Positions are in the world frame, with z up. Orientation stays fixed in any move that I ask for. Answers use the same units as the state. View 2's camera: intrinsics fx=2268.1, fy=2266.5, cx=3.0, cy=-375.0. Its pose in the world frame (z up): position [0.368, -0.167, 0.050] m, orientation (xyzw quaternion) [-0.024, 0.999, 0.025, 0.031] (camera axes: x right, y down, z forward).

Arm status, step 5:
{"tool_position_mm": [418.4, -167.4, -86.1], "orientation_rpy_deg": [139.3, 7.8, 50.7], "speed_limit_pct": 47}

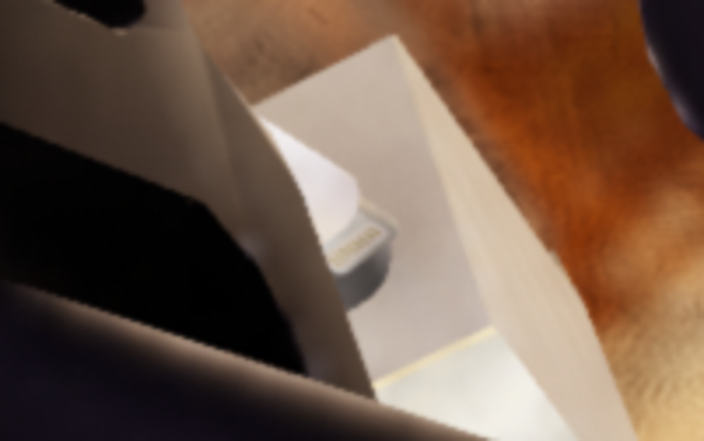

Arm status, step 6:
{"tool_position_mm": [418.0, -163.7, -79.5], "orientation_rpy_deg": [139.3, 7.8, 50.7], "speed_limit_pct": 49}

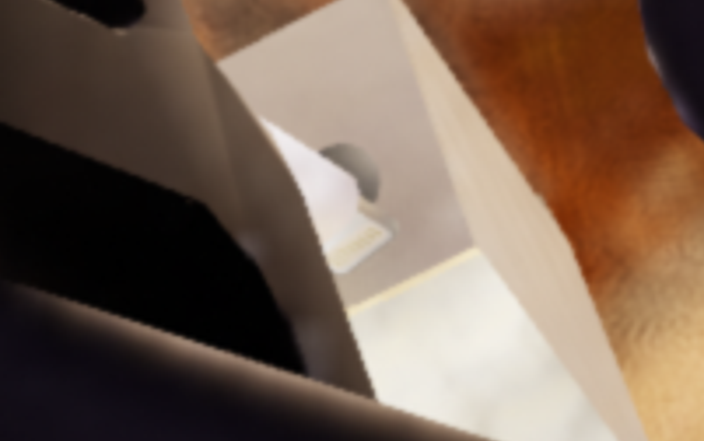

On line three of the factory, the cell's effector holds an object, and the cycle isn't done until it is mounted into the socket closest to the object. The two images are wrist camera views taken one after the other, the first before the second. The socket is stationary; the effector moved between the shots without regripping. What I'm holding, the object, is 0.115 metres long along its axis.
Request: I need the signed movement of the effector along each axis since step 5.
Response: [-0.4, 3.7, 6.6]
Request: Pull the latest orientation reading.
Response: [139.3, 7.8, 50.7]
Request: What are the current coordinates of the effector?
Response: [418.0, -163.7, -79.5]
